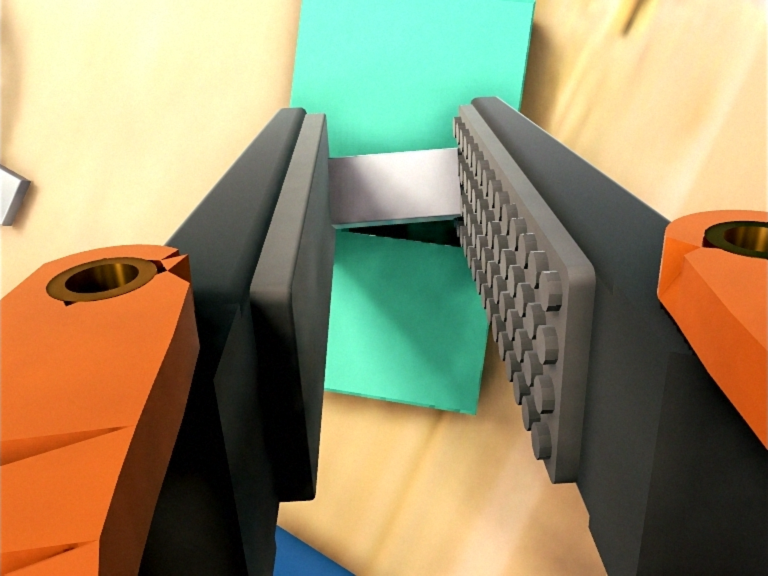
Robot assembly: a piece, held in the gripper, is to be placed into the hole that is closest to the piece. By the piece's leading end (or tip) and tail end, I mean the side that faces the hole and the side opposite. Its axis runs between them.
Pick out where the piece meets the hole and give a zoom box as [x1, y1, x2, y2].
[240, 100, 500, 360]
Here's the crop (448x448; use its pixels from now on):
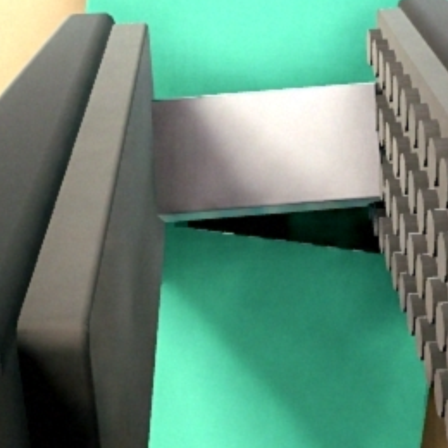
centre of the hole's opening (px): [283, 186]
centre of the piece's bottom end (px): [261, 162]
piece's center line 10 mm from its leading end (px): [264, 151]
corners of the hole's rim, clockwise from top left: [187, 119], [395, 144], [380, 254], [174, 226]
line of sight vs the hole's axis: 7°
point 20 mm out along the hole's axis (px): [257, 176]
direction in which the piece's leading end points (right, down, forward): [-0.02, -0.04, 1.00]
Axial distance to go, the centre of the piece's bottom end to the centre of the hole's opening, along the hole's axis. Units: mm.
Can't tell exactly from nearly end-on: roughly 0 to 9 mm. A look from the side would help.
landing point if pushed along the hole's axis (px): [266, 164]
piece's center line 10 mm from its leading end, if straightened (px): [247, 155]
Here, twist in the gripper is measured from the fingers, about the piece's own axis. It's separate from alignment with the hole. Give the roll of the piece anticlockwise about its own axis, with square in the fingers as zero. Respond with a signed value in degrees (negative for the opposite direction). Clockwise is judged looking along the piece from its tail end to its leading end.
1
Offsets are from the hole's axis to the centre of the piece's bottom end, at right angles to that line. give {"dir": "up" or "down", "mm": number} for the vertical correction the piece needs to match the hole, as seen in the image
{"dir": "down", "mm": 2.2}
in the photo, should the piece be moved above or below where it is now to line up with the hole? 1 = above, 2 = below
2
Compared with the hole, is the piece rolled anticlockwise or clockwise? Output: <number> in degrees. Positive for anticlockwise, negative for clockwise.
12
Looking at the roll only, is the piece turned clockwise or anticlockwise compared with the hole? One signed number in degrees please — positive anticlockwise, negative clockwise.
12
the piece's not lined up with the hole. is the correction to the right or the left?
to the right
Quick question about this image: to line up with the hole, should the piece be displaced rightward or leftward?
It should be displaced rightward.
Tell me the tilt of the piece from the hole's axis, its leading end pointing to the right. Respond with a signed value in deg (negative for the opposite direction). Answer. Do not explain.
-9
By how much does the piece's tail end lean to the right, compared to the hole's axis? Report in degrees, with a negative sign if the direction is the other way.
9
